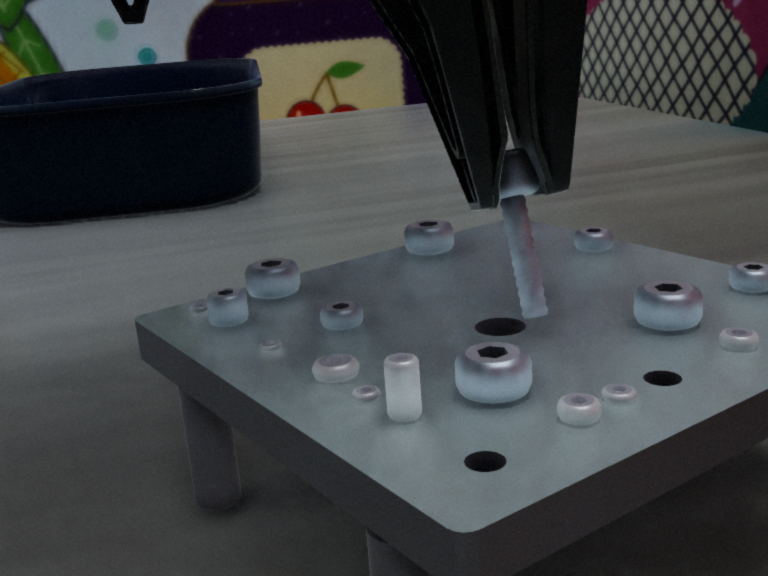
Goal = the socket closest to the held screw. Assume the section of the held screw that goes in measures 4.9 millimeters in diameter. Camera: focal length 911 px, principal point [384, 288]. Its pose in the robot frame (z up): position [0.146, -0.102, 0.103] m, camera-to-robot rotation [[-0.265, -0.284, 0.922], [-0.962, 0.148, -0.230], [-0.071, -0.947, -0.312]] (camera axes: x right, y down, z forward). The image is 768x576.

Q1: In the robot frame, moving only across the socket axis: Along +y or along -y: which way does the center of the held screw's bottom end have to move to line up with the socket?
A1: +y

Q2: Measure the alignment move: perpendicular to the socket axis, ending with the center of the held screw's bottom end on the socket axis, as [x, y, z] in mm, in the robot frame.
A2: [6.5, 4.7, 0.0]

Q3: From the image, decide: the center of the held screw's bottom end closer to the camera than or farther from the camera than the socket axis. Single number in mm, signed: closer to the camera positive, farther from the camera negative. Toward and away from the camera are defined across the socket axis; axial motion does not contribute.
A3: 4.2

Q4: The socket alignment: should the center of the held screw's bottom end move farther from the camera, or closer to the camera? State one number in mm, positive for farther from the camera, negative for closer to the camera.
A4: 4.2

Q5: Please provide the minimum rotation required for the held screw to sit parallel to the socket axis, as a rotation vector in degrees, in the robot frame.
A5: [2, -20, 0]

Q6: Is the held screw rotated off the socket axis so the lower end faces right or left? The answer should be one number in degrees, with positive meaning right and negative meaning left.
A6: 10

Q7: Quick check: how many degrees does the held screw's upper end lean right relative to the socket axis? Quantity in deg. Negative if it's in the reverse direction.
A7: -10

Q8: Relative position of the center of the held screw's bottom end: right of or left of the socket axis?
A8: right

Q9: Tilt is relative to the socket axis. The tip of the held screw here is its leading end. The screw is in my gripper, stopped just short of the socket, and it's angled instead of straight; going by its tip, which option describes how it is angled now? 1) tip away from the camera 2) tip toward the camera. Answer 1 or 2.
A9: 2

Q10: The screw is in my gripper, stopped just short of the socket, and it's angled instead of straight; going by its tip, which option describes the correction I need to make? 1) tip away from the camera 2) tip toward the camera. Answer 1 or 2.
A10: 1
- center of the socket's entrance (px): [500, 326]
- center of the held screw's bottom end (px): [535, 316]
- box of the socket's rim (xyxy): [474, 317, 526, 336]
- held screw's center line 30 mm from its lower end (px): [504, 160]
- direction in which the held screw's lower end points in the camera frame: [0.19, 0.98, -0.01]
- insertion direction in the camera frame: [0.07, 0.95, 0.31]
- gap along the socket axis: 3.5 mm
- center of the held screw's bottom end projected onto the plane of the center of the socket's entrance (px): [536, 333]
